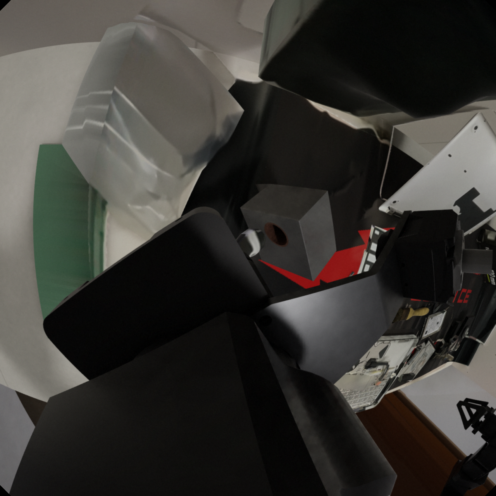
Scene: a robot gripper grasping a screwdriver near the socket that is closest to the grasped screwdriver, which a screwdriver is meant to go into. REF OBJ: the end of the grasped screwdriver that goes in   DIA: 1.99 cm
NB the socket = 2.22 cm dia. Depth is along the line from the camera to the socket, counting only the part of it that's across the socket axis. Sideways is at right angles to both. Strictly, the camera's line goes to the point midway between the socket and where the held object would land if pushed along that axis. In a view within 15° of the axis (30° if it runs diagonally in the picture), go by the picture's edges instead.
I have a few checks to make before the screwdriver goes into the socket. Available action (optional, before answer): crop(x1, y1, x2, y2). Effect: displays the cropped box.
crop(200, 180, 300, 280)
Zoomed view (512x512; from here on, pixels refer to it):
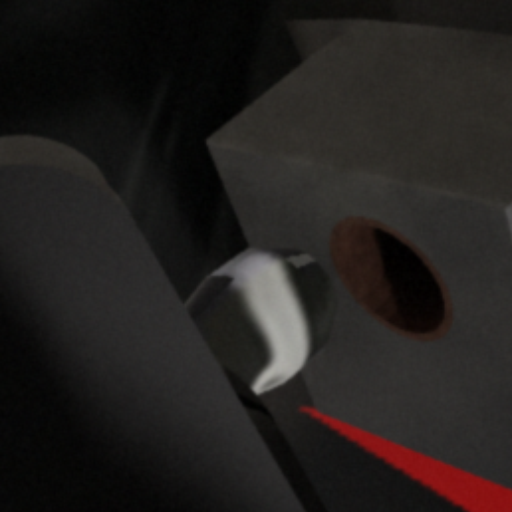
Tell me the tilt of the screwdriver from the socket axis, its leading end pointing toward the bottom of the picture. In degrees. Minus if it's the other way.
4.4
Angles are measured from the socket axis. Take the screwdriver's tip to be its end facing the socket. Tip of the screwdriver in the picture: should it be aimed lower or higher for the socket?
higher
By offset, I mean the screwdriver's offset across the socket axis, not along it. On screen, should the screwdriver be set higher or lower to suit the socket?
lower
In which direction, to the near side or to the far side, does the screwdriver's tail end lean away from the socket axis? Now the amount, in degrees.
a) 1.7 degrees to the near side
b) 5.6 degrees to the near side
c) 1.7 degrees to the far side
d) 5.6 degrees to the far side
b
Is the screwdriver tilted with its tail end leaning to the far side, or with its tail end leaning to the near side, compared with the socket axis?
near side
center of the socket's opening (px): (389, 280)
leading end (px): (303, 285)
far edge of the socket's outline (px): (364, 303)
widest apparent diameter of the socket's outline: 136 px
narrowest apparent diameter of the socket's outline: 71 px
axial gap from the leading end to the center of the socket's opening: 12.5 mm
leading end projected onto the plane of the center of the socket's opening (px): (352, 239)
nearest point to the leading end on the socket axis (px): (342, 327)
